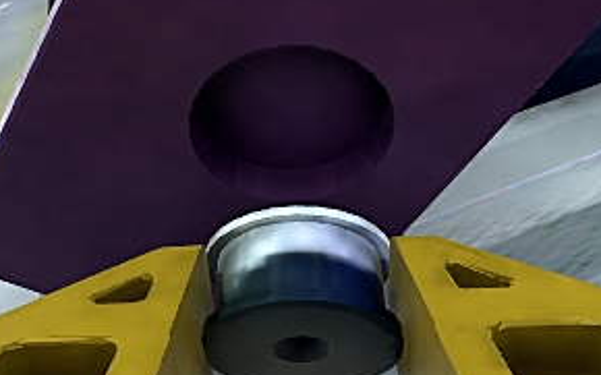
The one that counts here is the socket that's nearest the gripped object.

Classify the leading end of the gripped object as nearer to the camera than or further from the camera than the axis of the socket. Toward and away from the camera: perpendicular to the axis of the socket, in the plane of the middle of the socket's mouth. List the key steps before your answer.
Leading end at (298, 259), socket at (291, 129)
Gap along the axis ≈ 19.0 mm
Pushed straight in, it lands at (292, 148)
Its miss has a component of 19.1 px further from the camera
Scale that way ≈ 5.5 px/mm
Offset = 19.1 / 5.5 = 3.5 mm
So: further
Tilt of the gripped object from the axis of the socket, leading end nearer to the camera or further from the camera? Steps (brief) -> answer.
If it were straight, the gripped object would be seen about 50° from end-on
It's seen about 60° from end-on
Its tail end leans 60 - 50 = 10° further from the camera, so its leading end points nearer to the camera
So: nearer
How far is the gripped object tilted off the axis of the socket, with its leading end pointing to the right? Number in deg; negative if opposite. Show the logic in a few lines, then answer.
Leading end at (298, 259)
10 mm back along its center line: (301, 342)
If it were straight, that would be at (302, 334)
The difference has a component of 1.4 px to the left
At about 9.3 px/mm, that's 1.4 / 9.3 = 0.2 mm
Its tail end leans asin(0.2 / 10) = 1° that way, so its leading end points to the right
So: 1
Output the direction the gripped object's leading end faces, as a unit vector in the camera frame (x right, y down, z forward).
[0.02, -0.69, 0.73]
